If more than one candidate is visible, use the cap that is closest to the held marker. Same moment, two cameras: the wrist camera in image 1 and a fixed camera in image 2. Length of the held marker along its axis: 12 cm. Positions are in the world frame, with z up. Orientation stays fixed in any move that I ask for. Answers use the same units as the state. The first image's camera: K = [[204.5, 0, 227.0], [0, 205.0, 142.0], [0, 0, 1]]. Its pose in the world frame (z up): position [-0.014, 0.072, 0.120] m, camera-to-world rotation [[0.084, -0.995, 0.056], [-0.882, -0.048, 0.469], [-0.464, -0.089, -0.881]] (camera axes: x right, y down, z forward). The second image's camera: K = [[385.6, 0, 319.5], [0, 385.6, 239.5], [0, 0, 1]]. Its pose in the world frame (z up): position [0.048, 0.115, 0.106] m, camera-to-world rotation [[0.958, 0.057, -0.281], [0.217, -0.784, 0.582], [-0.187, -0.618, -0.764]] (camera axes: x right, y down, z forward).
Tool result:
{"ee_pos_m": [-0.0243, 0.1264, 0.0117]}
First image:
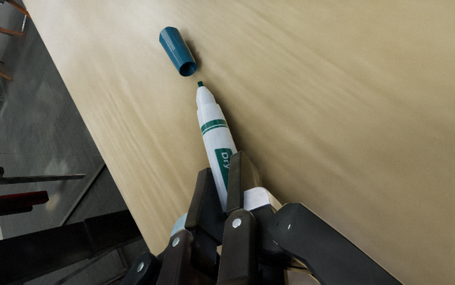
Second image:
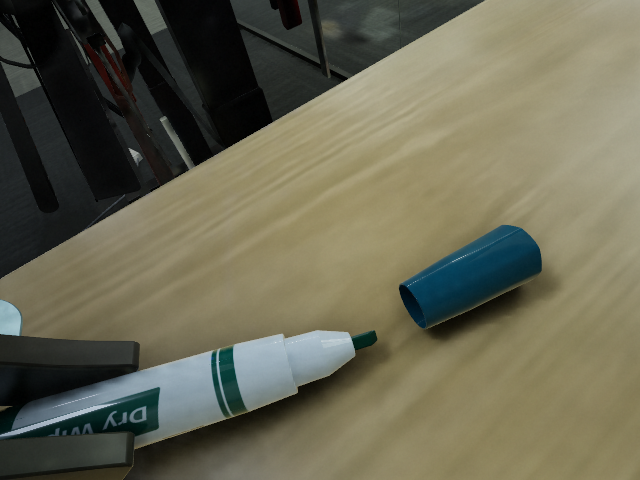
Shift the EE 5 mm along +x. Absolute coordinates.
[-0.0193, 0.1264, 0.0117]

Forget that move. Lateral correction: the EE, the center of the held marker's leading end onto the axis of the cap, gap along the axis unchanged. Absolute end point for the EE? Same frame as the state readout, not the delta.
[-0.0251, 0.1275, 0.0150]
